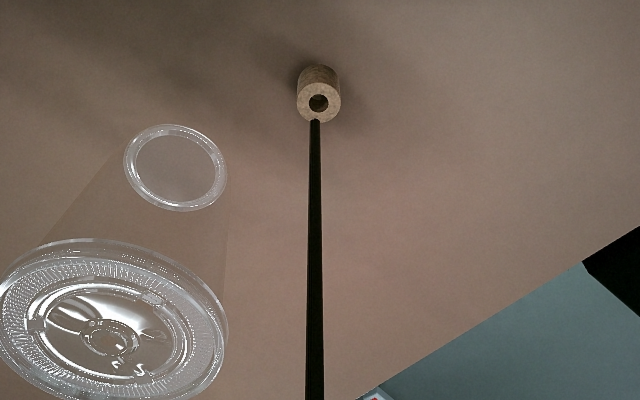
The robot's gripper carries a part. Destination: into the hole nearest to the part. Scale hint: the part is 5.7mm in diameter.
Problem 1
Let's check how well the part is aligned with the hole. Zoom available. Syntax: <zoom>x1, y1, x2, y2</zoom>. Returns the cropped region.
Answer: <zoom>270, 60, 370, 160</zoom>
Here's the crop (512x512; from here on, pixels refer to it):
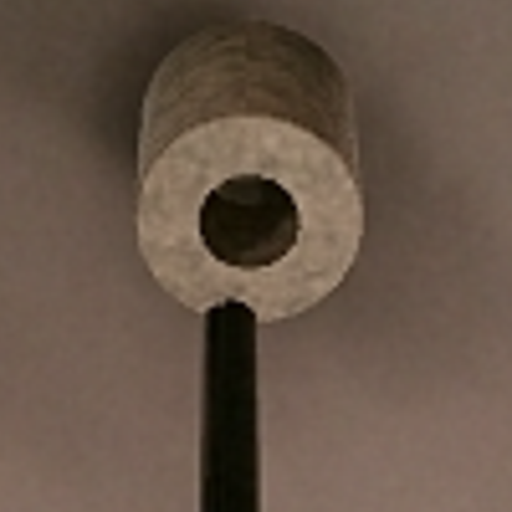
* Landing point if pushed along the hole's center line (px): (230, 257)
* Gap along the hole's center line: 15.3 mm
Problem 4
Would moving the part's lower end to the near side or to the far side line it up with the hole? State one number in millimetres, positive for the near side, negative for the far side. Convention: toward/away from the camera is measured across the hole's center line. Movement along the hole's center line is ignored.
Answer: 4.1
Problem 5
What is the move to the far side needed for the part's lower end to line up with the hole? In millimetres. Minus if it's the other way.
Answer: -4.1
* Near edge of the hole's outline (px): (249, 174)
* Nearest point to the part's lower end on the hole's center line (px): (249, 287)
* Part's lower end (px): (229, 323)
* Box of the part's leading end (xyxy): [202, 299, 257, 347]
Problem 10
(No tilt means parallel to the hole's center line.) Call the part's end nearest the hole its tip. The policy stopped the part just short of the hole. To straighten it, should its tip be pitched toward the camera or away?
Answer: Its tip should be pitched away from the camera.
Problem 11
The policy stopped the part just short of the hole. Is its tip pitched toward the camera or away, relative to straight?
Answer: Its tip is pitched toward the camera.
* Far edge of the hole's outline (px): (249, 269)
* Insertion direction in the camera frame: [-0.01, -0.58, 0.81]
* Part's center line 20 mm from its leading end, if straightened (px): (229, 418)
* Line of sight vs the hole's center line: 25.5°
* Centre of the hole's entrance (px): (249, 222)
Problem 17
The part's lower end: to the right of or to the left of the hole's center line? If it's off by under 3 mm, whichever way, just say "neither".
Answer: neither
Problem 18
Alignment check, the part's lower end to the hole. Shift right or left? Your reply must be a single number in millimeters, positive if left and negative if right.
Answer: -2.0
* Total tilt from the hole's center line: 2.2°
